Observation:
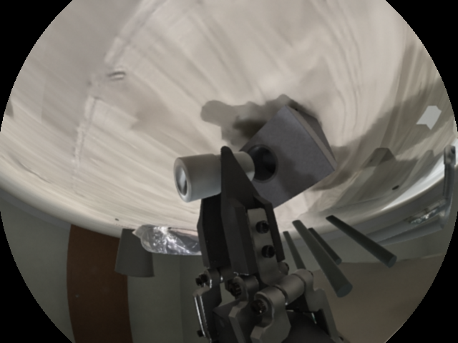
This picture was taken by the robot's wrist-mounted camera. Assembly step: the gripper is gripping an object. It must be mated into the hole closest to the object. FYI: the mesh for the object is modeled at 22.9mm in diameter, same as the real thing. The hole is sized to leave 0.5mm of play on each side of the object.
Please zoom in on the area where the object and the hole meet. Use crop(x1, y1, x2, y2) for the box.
crop(140, 60, 300, 220)
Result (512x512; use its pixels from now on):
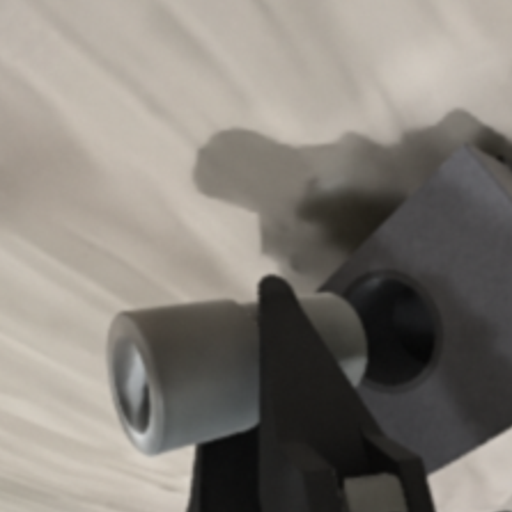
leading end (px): [330, 344]
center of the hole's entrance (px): [385, 332]
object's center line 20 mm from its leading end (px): [246, 361]
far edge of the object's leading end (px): [299, 352]
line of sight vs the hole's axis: 31°
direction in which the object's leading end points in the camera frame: [0.79, -0.16, 0.59]
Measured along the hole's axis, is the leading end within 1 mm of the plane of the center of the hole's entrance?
no
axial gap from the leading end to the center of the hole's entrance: 0.0159 m
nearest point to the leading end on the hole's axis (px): [344, 343]
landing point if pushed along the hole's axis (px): [372, 333]
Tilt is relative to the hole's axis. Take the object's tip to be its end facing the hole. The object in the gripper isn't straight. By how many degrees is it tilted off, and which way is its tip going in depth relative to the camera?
11°, tip toward the camera
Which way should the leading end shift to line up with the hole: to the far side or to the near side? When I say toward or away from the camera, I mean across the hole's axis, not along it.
near side
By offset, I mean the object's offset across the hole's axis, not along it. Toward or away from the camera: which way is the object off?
Away from the camera
